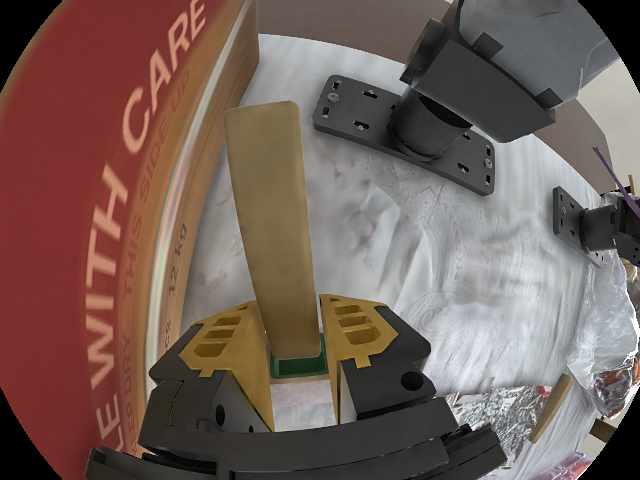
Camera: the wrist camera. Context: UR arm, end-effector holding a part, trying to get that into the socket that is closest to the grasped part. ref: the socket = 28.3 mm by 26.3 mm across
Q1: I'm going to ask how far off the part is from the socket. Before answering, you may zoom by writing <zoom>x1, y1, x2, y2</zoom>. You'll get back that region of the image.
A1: <zoom>180, 200, 390, 410</zoom>
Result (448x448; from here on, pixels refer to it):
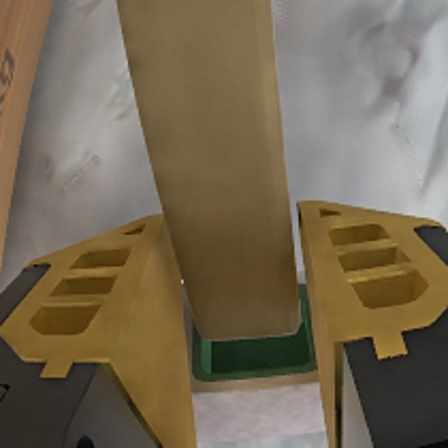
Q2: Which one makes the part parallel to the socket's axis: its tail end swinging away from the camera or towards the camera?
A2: Towards
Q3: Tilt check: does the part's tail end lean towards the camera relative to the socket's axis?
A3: No
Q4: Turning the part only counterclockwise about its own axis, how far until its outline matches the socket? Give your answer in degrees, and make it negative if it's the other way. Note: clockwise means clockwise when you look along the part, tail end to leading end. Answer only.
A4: 2
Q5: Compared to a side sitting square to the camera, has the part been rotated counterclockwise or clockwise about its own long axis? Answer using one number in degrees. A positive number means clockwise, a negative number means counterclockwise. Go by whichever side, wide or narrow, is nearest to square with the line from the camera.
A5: 7
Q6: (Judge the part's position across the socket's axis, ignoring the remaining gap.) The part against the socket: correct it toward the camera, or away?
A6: toward the camera
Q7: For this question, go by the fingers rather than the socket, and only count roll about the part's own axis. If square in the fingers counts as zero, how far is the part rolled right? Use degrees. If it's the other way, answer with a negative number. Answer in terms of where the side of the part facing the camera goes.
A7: -2
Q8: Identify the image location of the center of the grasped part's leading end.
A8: x=250, y=307
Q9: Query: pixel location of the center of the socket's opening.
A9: x=254, y=330
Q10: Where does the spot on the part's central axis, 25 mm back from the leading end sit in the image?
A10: x=237, y=238
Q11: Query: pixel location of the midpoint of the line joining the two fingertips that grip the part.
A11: x=236, y=231
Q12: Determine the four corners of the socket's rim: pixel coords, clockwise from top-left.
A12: x=202, y=298, x=301, y=288, x=314, y=363, x=201, y=374
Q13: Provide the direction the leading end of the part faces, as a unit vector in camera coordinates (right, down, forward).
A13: [0.07, 0.90, 0.42]
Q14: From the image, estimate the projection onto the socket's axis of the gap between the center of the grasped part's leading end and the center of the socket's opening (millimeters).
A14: 5.1
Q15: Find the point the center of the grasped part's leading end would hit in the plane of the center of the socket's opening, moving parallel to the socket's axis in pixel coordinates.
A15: x=252, y=319
